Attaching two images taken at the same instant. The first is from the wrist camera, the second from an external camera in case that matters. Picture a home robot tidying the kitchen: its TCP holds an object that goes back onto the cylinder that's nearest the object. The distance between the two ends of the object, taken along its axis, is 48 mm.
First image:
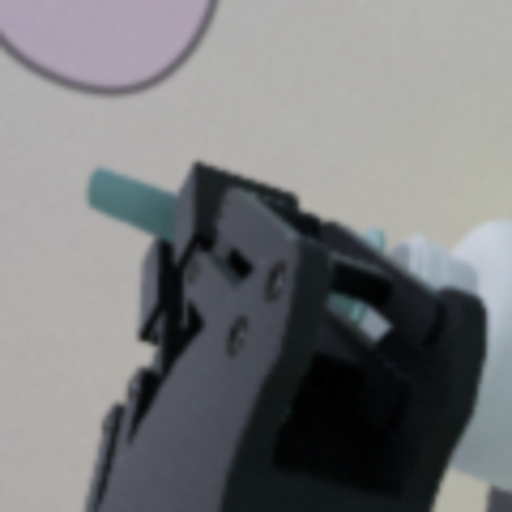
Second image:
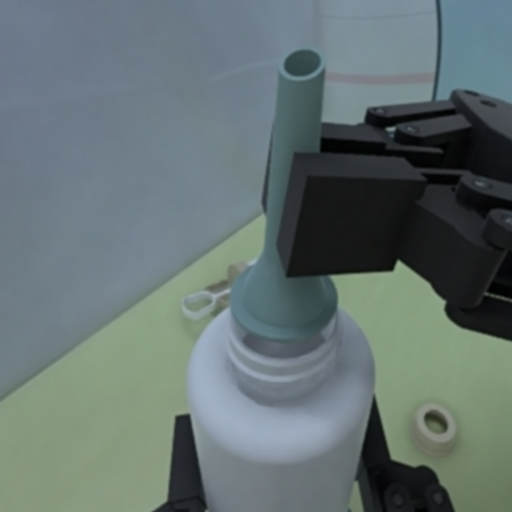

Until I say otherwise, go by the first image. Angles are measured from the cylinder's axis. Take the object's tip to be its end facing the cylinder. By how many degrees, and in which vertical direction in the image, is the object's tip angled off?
2° up
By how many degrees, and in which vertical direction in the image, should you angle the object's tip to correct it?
2° down
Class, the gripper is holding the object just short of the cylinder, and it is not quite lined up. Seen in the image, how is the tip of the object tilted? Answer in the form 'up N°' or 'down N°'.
up 2°
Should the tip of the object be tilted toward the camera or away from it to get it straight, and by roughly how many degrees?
Toward the camera, 2°
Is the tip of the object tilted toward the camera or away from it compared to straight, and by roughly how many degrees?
Away from the camera, 2°
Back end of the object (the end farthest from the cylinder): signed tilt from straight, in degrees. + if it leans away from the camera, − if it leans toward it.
-2°
